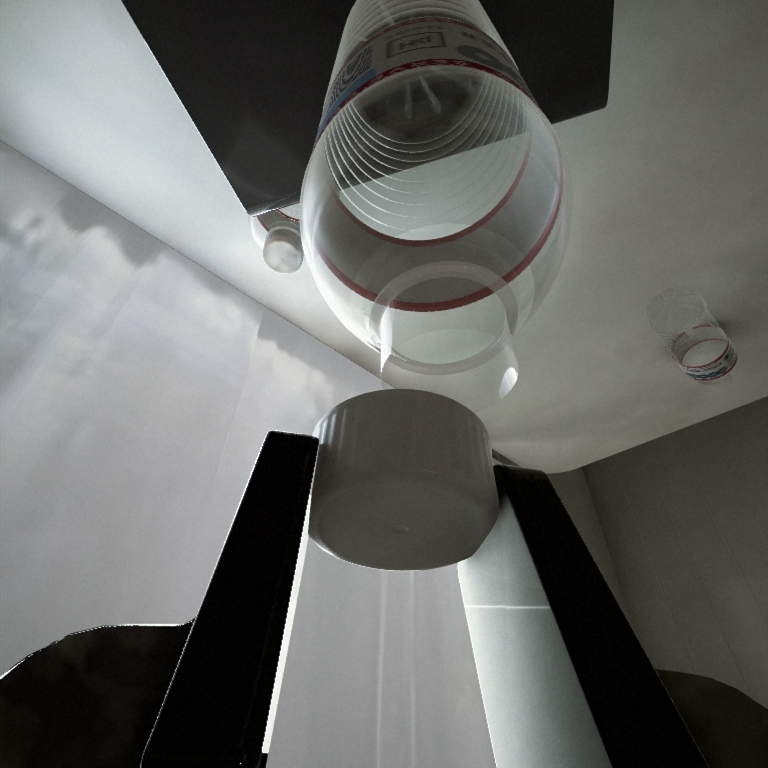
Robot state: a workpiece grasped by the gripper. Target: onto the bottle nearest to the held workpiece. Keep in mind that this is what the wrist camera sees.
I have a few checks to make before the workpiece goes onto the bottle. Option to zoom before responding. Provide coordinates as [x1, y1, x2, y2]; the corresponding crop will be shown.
[130, 140, 550, 560]
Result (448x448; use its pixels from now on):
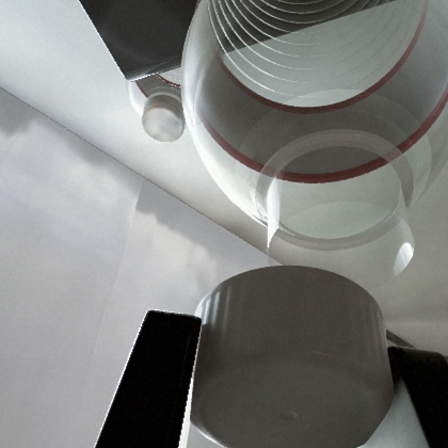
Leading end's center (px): (288, 333)
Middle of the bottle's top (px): (333, 201)
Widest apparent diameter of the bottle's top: 162 px
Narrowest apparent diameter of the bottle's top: 117 px
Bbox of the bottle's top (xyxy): [254, 133, 415, 253]
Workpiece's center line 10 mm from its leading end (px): (288, 395)
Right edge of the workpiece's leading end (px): (384, 329)
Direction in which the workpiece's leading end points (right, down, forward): [0.03, -0.68, 0.73]
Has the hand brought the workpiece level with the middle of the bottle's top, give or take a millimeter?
No
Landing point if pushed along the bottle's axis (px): (285, 204)
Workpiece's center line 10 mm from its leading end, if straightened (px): (289, 400)
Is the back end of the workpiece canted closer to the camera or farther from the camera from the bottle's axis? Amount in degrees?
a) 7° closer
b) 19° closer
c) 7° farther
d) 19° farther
a
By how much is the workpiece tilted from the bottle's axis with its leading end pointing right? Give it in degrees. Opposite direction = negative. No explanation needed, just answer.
0
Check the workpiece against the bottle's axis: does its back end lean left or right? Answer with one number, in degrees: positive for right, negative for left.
0
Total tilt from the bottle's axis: 7°
